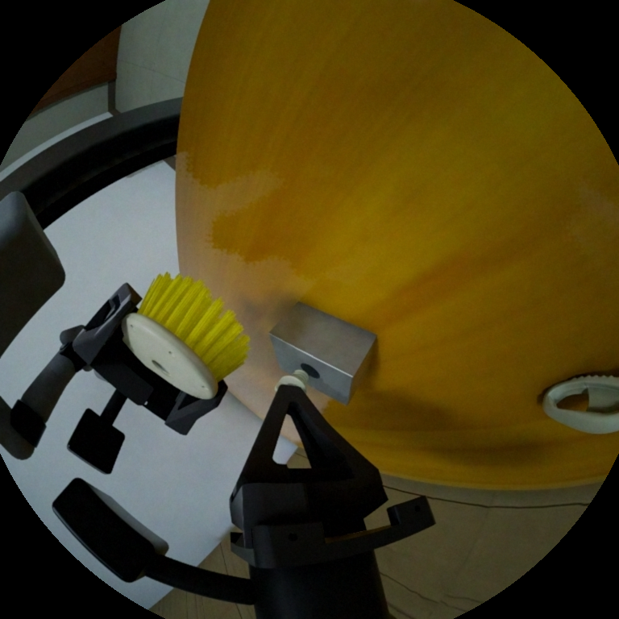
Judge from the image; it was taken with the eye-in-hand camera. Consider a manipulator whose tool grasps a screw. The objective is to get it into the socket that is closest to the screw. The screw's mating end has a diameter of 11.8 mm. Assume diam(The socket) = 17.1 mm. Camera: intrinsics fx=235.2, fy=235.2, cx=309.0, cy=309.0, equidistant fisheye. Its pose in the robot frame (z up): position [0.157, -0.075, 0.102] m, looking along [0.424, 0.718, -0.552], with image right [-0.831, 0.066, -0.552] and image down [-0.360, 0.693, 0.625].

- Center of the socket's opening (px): (310, 371)
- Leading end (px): (301, 375)
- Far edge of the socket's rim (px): (307, 374)
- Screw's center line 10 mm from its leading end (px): (295, 383)
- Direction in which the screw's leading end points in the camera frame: [0.38, -0.35, 0.86]
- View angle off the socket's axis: 68°
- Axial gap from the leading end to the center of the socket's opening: 6.5 mm
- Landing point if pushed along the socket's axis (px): (306, 368)
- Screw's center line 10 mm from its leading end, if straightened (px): (293, 385)
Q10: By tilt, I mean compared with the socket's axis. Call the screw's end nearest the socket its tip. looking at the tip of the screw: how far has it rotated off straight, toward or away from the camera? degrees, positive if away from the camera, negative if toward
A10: +26°
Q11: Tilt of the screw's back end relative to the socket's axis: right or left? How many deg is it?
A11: Right, 2°
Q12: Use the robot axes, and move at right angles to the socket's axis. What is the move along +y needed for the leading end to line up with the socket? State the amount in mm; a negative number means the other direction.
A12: 1.2
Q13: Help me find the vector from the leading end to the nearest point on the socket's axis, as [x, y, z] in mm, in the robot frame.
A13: [-2.8, 1.2, 0.0]
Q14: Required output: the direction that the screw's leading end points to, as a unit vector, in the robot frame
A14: [0.18, 0.39, -0.90]
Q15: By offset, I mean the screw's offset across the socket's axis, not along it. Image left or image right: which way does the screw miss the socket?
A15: Image left
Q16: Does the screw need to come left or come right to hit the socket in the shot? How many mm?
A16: Right, 3.0 mm
